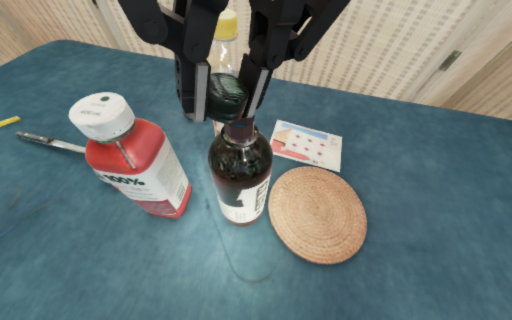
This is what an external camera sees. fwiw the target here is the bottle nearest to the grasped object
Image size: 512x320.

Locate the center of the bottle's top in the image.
[239, 117]

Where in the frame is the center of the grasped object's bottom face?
[222, 108]

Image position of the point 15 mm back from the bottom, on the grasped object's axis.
[226, 90]

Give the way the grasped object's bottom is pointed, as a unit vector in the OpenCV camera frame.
[-0.32, 0.56, 0.76]

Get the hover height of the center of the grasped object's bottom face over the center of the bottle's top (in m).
0.0112 m

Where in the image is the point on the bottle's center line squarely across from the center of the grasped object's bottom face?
[238, 105]

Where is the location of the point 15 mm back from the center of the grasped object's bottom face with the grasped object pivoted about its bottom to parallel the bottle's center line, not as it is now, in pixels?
[219, 89]

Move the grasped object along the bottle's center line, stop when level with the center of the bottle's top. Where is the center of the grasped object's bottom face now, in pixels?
[223, 120]

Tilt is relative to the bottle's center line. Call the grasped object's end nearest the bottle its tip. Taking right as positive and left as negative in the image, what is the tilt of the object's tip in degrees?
-16°

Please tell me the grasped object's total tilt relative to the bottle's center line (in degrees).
16 degrees
